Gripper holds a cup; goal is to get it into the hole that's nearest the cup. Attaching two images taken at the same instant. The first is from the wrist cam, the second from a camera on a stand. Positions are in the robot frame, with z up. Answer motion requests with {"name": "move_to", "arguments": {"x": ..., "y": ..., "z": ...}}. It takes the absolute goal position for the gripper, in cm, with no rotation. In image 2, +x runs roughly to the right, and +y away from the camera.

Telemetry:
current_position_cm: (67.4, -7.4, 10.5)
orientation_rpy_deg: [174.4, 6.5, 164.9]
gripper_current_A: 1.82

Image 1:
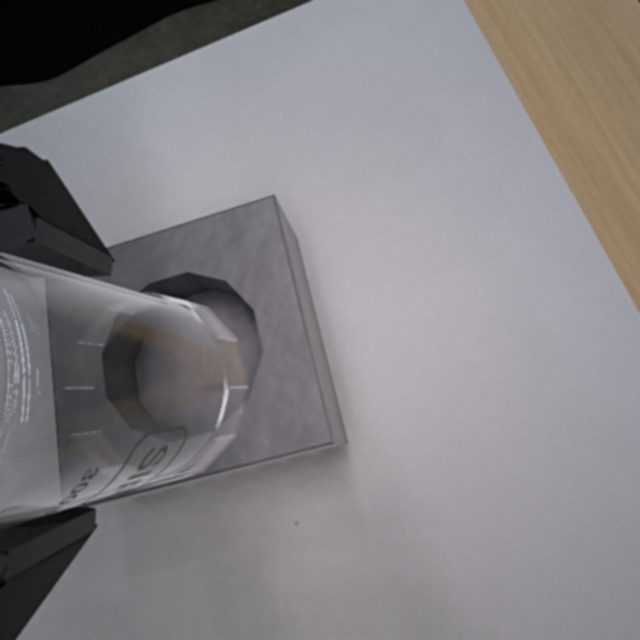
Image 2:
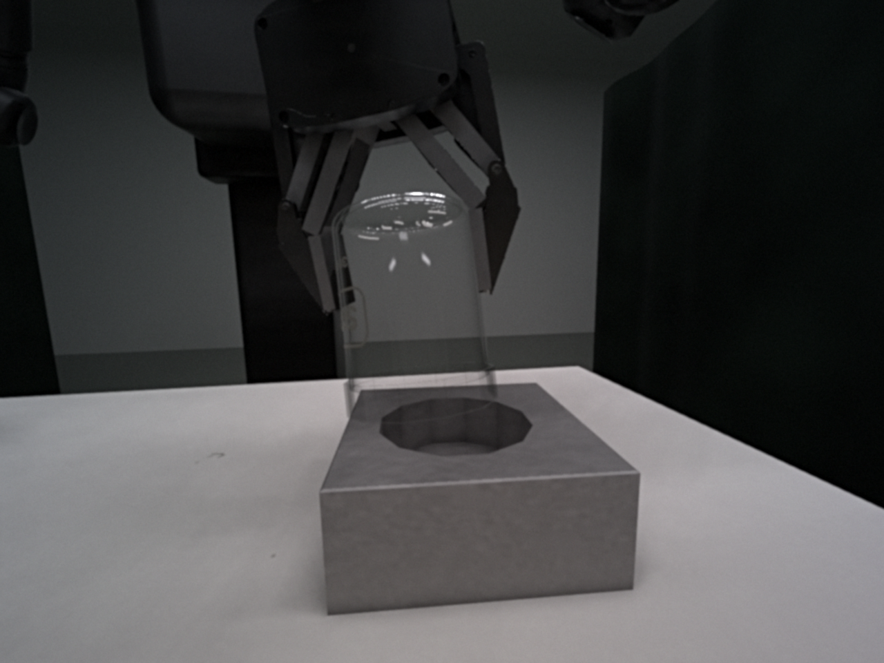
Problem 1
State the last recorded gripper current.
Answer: 1.82 A

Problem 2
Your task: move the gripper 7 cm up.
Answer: {"name": "move_to", "arguments": {"x": 67.4, "y": -7.4, "z": 17.5}}
